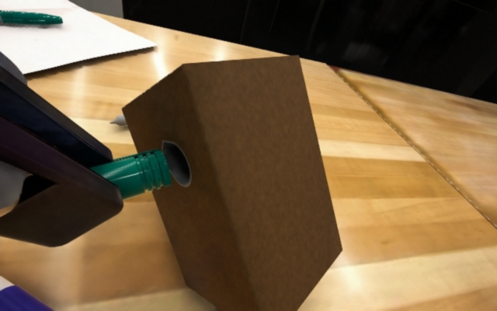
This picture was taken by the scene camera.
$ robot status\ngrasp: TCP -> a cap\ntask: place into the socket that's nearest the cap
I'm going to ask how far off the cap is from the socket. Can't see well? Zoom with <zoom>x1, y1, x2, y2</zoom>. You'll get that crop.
<zoom>80, 100, 200, 220</zoom>
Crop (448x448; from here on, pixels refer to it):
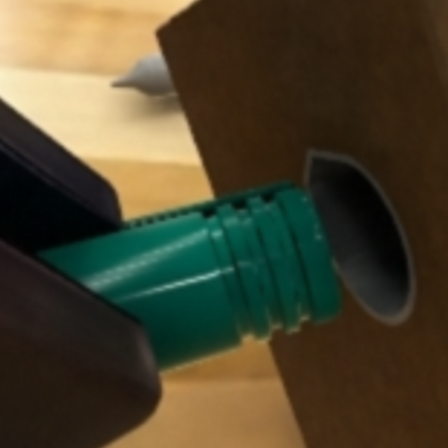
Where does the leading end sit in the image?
[319, 244]
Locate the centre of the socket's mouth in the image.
[356, 232]
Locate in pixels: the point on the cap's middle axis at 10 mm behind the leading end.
[199, 280]
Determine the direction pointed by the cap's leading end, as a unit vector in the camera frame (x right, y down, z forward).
[0.85, -0.27, 0.45]
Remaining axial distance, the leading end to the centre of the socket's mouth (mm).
4 mm
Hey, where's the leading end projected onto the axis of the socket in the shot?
[318, 246]
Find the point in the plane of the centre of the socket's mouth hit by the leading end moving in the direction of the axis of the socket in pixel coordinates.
[356, 230]
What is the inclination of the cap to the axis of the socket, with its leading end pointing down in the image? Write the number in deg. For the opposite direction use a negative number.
4
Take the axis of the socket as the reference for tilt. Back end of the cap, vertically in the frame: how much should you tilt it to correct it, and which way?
4°, down
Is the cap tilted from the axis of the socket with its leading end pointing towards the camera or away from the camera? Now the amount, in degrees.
14° towards
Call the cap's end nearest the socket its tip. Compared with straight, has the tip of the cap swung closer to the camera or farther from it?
closer
